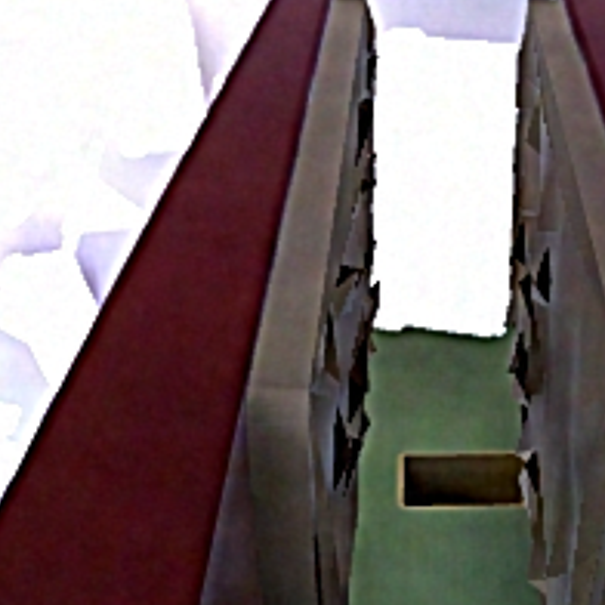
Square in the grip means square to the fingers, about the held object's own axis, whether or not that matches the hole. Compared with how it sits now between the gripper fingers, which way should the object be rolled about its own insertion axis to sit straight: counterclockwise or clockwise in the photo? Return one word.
counterclockwise

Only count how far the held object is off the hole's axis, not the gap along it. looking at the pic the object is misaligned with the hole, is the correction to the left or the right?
to the right

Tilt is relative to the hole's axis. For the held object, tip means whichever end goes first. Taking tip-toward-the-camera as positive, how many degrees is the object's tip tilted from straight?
12 degrees

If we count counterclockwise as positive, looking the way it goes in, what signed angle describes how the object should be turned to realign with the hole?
17°

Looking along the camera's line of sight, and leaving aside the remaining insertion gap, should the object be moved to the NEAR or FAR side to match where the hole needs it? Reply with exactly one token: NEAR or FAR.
FAR
